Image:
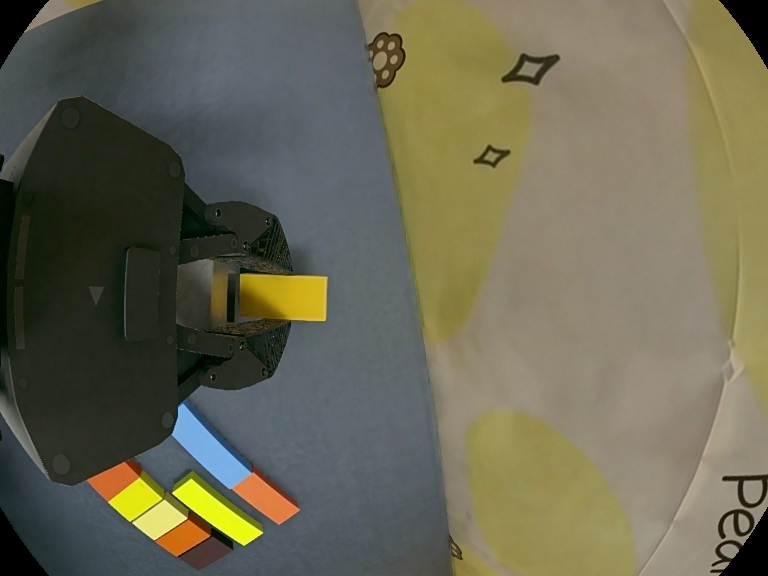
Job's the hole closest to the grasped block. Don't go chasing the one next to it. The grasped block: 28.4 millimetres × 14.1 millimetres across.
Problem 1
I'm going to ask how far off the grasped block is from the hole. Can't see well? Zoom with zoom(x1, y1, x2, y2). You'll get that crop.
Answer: zoom(190, 230, 340, 380)
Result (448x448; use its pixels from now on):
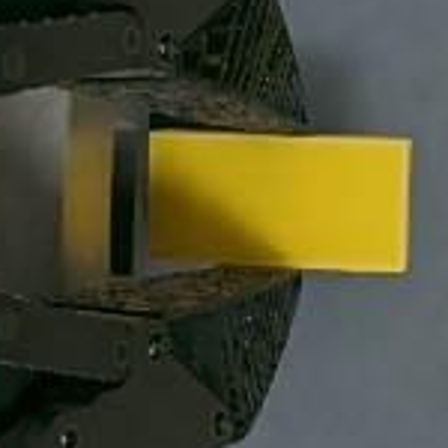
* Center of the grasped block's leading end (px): [156, 193]
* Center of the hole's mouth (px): [123, 205]
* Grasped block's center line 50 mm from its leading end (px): [374, 202]
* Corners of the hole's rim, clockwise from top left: [114, 125], [138, 131], [132, 277], [109, 286]
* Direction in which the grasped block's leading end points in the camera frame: [-0.99, -0.04, -0.14]
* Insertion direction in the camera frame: [-0.98, -0.05, -0.21]
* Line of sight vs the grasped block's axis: 72 degrees
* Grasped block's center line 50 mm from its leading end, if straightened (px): [374, 203]
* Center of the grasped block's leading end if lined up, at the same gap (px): [149, 206]
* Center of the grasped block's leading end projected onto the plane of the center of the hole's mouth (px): [130, 192]
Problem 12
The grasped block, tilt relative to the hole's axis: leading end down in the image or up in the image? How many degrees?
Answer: 0 degrees
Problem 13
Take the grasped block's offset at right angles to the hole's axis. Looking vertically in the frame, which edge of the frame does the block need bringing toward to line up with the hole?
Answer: The bottom edge
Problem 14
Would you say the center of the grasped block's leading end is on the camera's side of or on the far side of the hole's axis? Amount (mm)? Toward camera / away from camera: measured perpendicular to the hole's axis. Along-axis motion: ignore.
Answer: Unclear from this view: somewhere between 3.0 mm to the camera's side and 8.0 mm to the far side. I'd look again from closer, or from another side.
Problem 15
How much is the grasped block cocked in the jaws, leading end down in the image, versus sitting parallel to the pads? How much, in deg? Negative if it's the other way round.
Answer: 0
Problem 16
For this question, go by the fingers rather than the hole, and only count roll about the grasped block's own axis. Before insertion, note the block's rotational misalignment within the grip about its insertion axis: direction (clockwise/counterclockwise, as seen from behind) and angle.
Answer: Counterclockwise, 5°
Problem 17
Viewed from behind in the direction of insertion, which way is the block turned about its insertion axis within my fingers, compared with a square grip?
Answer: Anticlockwise
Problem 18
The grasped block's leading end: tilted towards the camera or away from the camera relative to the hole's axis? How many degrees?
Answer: Away, 4 degrees
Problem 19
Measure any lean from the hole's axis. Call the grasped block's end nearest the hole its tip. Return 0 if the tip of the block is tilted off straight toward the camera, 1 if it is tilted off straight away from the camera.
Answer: 1
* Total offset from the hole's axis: 6.7 mm
